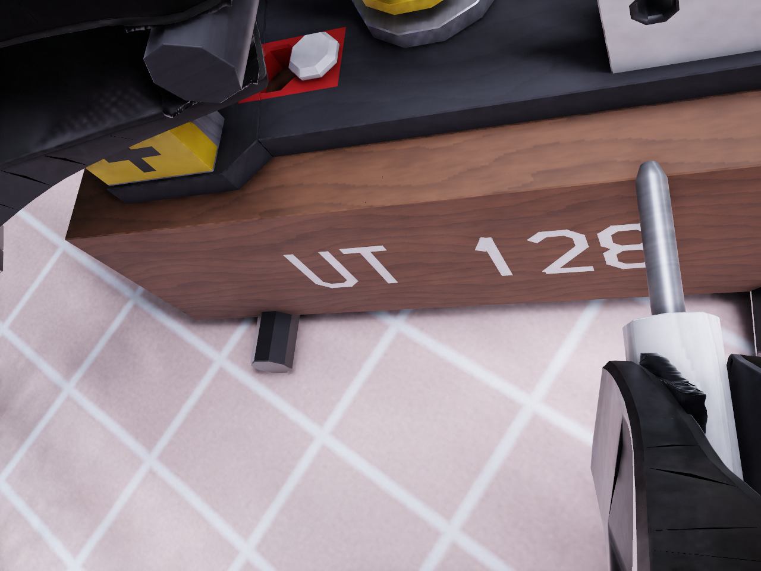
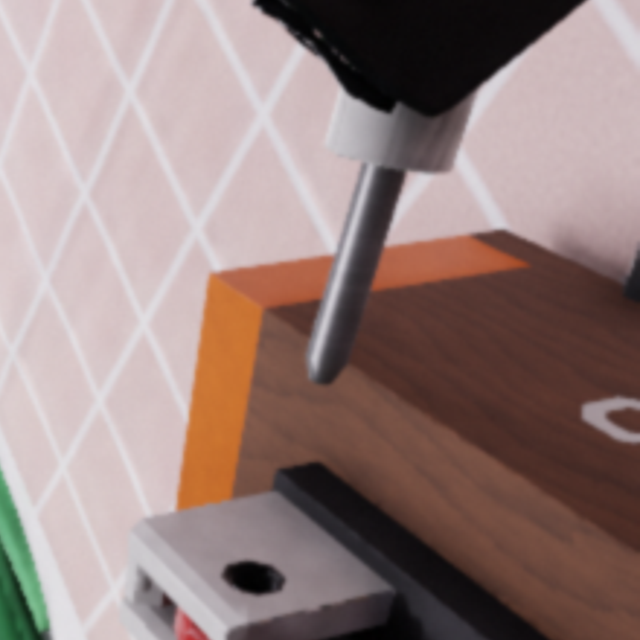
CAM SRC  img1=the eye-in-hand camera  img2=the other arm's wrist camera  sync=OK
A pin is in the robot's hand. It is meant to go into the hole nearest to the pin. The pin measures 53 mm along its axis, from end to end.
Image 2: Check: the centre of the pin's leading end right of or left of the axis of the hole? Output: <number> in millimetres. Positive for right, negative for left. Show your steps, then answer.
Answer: Leading end at (319,382), hole at (253,578)
Gap along the axis ≈ 29.2 mm
Pushed straight in, it lands at (279,582)
Its miss has a component of 25.8 px right
Scale that way ≈ 7.74 px/mm
Offset = 25.8 / 7.74 = 3.3 mm
Answer: 3.3

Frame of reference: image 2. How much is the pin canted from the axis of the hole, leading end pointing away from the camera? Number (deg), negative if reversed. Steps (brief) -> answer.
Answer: If it were straight, the pin would be seen about 66° from end-on
It's seen about 75° from end-on
Its rear end leans 75 - 66 = 9° away from the camera, so its leading end points toward the camera
Answer: -9
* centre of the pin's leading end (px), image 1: (648,163)
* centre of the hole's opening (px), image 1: (654,7)
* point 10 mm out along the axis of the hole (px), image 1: (656,54)
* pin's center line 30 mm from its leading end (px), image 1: (672,346)
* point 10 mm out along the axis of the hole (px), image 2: (265,514)
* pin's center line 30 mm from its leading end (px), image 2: (397,124)
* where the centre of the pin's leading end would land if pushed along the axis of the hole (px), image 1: (643,20)
